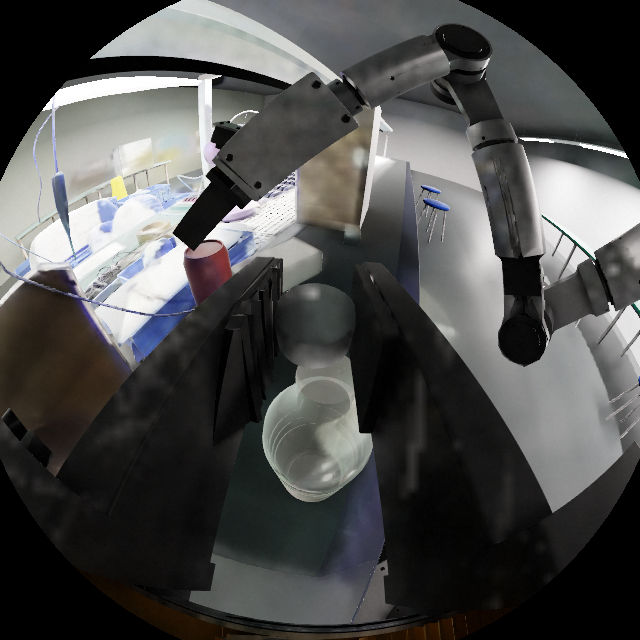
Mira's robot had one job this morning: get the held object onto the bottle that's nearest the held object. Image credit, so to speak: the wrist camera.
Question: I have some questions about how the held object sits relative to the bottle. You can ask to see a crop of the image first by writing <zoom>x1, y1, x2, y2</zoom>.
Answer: <zoom>220, 260, 400, 440</zoom>
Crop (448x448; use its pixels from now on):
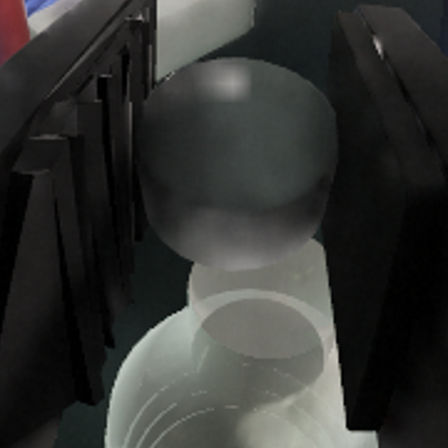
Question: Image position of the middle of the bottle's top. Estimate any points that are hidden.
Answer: x=268, y=287
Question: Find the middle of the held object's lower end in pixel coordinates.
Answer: x=234, y=192
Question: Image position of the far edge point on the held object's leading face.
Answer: x=243, y=123
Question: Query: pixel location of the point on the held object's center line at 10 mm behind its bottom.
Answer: x=236, y=145
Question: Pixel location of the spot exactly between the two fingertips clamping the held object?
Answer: x=239, y=96
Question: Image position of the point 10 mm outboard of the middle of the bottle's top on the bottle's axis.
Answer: x=275, y=243
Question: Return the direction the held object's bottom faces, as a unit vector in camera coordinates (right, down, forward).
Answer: [-0.04, 0.63, 0.78]
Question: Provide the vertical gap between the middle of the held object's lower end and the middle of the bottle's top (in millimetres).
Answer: 8.6 mm
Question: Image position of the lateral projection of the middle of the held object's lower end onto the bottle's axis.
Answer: x=274, y=250
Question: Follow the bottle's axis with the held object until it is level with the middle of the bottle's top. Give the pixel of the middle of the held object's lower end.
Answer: x=232, y=230
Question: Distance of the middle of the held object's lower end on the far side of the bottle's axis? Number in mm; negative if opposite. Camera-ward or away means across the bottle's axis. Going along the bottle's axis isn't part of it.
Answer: +9.1
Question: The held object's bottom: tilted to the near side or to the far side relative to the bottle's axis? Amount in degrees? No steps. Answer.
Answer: Far side, 7°
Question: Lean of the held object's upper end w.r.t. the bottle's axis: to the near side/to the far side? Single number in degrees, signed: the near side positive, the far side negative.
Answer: +7
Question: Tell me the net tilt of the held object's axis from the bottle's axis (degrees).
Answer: 7°
